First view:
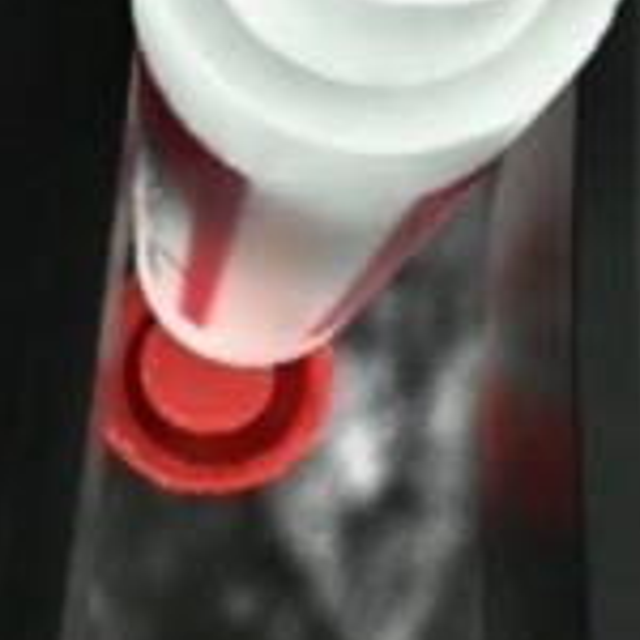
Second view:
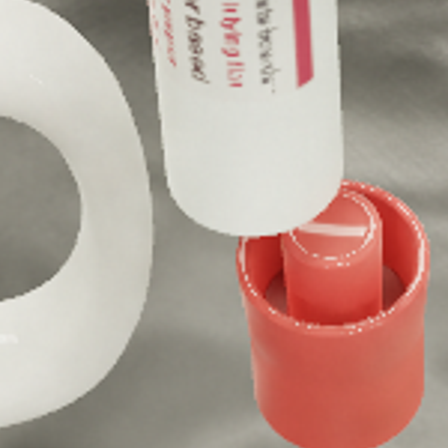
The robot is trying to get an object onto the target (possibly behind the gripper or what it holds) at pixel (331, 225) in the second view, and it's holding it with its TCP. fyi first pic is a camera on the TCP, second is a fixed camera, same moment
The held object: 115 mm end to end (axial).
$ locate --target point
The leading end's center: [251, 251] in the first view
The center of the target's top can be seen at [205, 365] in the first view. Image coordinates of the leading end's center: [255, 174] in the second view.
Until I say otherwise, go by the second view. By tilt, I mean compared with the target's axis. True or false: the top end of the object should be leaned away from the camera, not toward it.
False

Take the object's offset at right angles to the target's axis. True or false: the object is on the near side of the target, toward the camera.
False

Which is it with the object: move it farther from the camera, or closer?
Move it closer to the camera, 5.7 mm.

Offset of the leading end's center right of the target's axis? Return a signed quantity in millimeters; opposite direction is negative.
-6.9

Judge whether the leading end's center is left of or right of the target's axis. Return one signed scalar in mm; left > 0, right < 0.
+6.9
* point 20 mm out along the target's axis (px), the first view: [186, 351]
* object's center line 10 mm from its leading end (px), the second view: [249, 102]
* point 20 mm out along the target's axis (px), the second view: [324, 96]
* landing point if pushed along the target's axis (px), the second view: [256, 182]
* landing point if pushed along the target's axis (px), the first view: [252, 253]

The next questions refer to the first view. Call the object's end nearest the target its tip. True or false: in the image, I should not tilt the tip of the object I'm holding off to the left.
True

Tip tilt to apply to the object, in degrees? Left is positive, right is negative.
-5°
